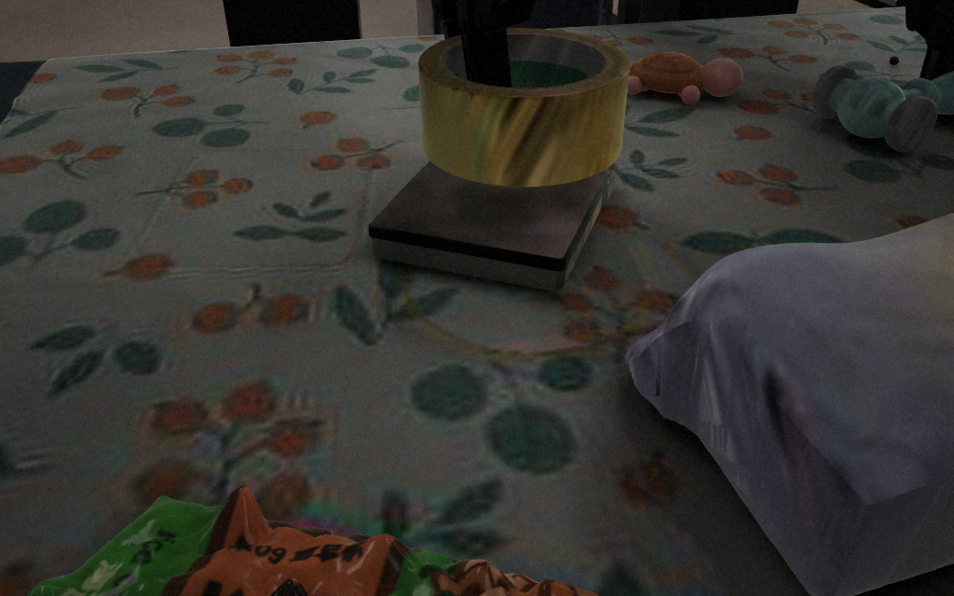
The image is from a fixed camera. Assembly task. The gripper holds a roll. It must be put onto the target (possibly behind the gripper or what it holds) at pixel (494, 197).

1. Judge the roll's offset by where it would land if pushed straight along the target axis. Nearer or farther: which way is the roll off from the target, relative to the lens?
Farther

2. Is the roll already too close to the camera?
No

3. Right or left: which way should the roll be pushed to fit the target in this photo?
It should be pushed to the left.

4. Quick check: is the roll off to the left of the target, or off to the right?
It's off to the right.
